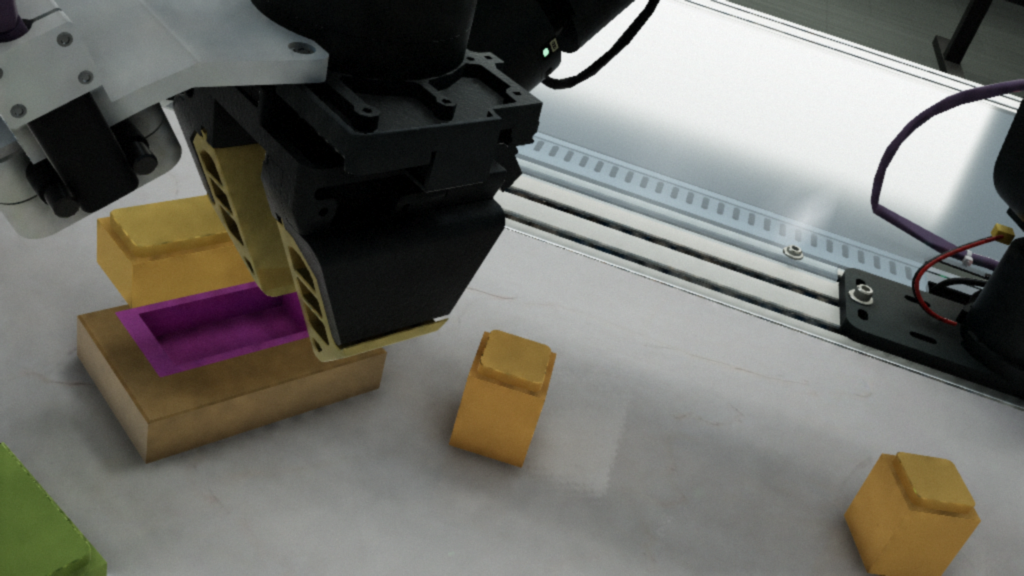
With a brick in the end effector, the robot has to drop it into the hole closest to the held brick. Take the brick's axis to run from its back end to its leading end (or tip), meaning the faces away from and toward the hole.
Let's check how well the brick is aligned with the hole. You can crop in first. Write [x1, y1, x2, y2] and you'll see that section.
[0, 0, 560, 560]
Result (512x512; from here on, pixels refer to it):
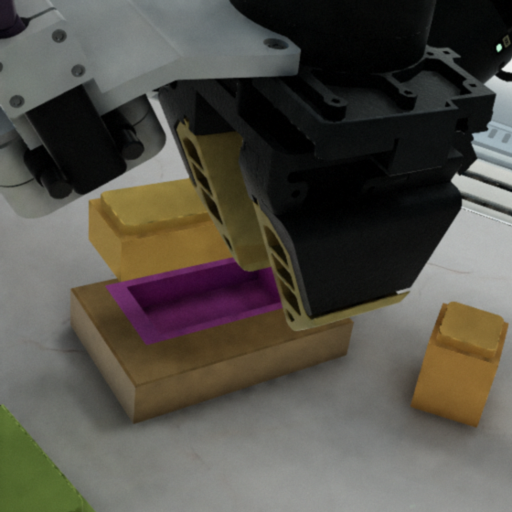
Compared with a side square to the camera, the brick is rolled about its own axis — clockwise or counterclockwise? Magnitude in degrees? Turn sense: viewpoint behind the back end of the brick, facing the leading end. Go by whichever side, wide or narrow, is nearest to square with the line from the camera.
counterclockwise, 27 deg
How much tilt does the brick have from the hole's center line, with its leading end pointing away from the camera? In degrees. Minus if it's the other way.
-1
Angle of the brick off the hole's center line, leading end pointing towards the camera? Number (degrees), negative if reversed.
1
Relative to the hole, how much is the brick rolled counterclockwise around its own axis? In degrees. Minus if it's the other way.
0
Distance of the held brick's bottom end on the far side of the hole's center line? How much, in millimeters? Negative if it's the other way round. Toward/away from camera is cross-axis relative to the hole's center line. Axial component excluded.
-10.4
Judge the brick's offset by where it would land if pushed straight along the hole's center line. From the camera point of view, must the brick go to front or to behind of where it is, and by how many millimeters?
To behind, 10.4 mm
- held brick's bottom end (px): (179, 245)
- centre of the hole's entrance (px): (214, 292)
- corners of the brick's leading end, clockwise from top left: (88, 239), (230, 212), (265, 250), (119, 282)
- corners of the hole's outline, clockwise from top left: (126, 286), (260, 256), (297, 297), (160, 334)
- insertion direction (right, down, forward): [-0.24, 0.80, 0.55]
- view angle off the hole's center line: 52 deg
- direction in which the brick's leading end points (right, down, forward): [-0.23, 0.81, 0.53]
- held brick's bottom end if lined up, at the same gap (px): (220, 234)
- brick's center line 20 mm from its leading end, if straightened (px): (182, 205)
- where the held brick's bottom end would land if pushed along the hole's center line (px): (174, 304)
